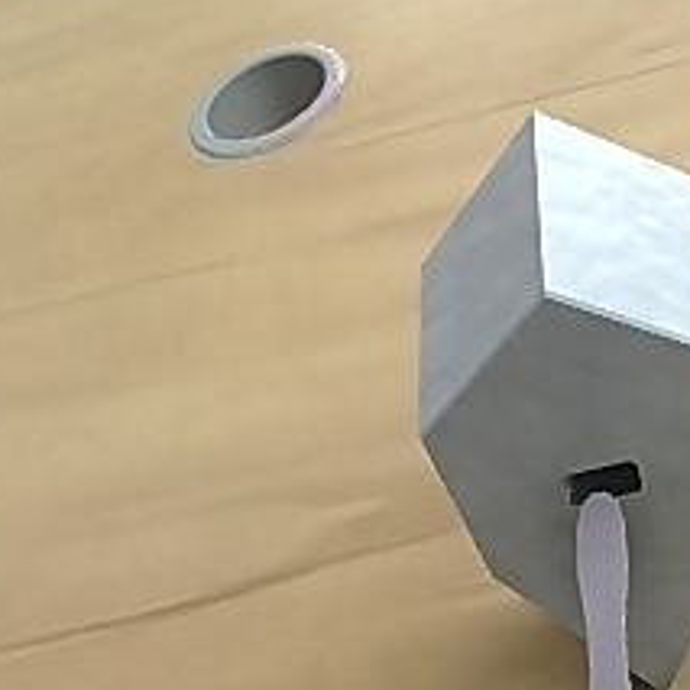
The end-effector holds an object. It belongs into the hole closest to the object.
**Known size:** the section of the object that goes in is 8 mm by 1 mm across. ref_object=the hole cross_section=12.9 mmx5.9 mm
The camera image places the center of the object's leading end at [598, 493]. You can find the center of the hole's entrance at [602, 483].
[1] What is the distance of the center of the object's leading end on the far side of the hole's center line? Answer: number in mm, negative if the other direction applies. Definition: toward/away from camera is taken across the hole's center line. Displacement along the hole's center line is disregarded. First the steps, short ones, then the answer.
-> Leading end at [598, 493], hole at [602, 483]
Gap along the axis ≈ 6.4 mm
Pushed straight in, it lands at [595, 463]
Its miss has a component of 20.8 px to the near side
Scale that way ≈ 5.53 px/mm
Offset = 20.8 / 5.53 = 3.8 mm
So: -3.8
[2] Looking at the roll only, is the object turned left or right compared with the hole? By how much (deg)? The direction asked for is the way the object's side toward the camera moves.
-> Left, 1°
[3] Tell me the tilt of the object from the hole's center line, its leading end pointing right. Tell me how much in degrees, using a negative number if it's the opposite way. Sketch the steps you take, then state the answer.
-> Leading end at [598, 493]
30 mm back along its center line: [607, 652]
If it were straight, that would be at [610, 647]
The difference has a component of 3.9 px left
At about 6.79 px/mm, that's 3.9 / 6.79 = 0.6 mm
Its tail end leans asin(0.6 / 30) = 1° that way, so its leading end points right
So: 1
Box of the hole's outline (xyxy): [559, 459, 643, 507]
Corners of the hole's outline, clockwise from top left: [559, 477], [636, 459], [643, 490], [570, 507]
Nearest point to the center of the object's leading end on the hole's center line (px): [604, 513]
